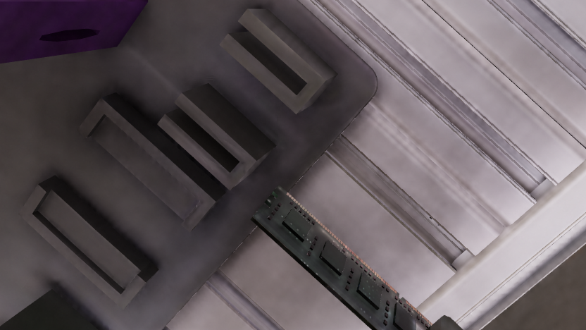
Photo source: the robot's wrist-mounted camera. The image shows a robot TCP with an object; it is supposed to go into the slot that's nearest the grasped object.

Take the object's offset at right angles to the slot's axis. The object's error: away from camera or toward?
Toward the camera.
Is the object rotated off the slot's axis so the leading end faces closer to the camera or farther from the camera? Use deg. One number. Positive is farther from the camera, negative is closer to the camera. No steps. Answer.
-0.1
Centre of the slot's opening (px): (72, 35)
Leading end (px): (265, 200)
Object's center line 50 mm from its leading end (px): (387, 309)
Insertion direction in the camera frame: [-0.75, -0.66, 0.02]
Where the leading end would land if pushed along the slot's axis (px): (70, 26)
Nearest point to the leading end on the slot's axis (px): (261, 204)
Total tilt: 0.1°
